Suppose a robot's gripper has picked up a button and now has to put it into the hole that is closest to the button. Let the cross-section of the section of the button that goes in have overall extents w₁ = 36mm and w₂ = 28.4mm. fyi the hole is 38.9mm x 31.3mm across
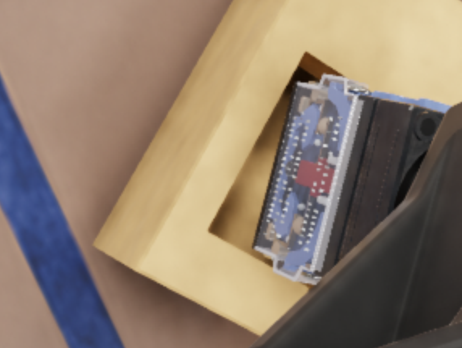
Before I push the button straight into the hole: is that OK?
Not yet. Swing the button's rear end 2° up in the image and 7° toward the camera, pivoting on its leading end. Roll it 16° clockwise, as seen from its rear end. Then slide it straight in.
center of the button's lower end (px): x=334, y=178
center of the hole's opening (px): x=321, y=177
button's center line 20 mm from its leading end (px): x=393, y=195
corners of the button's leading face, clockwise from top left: x=295, y=74, x=413, y=107, x=372, y=276, x=248, y=254
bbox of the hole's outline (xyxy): [206, 50, 425, 303]
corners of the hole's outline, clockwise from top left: x=305, y=50, x=425, y=129, x=337, y=303, x=206, y=231
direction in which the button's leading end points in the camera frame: [-0.56, -0.04, 0.82]
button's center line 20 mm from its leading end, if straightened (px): x=384, y=189
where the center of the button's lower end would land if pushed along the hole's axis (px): x=322, y=175
